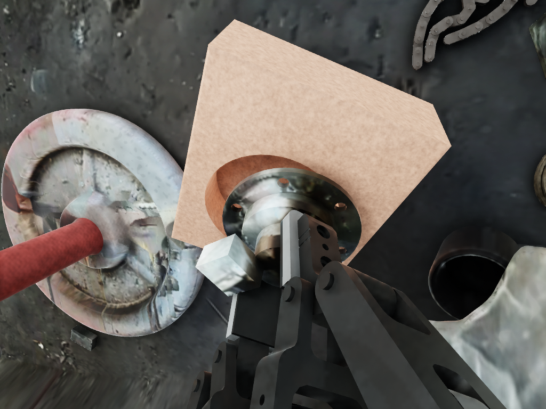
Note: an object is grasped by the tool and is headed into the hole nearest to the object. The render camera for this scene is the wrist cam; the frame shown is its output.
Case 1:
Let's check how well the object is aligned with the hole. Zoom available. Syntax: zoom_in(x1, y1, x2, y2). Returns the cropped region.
zoom_in(150, 30, 470, 350)
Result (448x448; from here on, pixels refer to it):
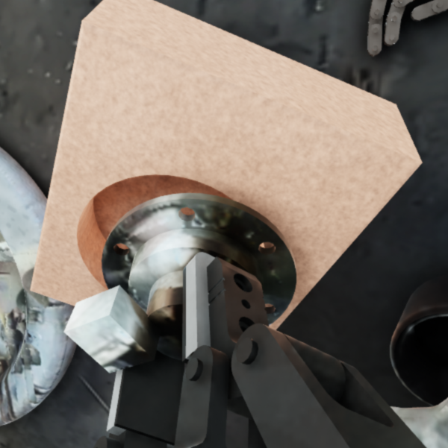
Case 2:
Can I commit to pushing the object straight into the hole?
Not yet. Tilt the object's rear end 2° away from the camera, pivoting on its leading end. Move the object 12.0 mm left and 4.6 mm away from the camera. Then guide it straight in.
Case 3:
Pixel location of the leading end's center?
(197, 271)
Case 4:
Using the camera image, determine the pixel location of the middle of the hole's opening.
(168, 255)
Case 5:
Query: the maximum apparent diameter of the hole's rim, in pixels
191 px
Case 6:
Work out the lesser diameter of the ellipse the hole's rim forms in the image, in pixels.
138 px
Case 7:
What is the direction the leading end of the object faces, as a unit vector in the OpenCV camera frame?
[0.15, -0.63, 0.76]
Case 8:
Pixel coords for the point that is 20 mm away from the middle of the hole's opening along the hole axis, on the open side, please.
(159, 292)
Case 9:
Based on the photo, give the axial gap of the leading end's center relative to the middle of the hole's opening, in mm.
10.3 mm
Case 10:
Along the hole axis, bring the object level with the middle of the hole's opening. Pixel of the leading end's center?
(200, 253)
